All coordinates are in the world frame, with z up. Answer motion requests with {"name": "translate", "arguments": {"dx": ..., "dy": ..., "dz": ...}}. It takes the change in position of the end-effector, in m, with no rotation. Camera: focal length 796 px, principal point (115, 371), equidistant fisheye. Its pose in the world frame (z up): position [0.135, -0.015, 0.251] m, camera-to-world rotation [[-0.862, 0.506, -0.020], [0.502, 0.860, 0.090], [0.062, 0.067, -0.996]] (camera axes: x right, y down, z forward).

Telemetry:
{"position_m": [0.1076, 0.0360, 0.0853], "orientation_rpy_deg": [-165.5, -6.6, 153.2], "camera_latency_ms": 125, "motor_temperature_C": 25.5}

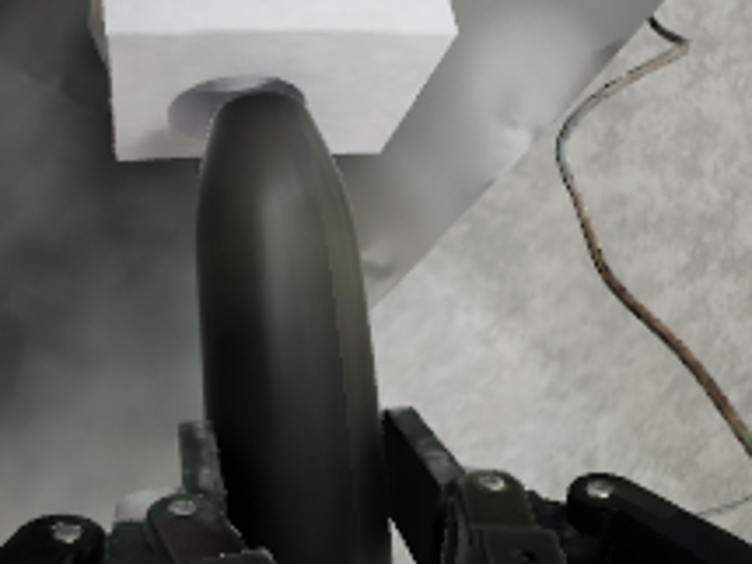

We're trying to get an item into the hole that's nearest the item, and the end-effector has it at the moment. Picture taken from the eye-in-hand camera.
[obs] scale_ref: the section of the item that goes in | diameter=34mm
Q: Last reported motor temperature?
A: 25.5 C

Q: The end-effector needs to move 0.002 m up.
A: {"name": "translate", "arguments": {"dx": 0.0000, "dy": 0.0000, "dz": 0.0020}}
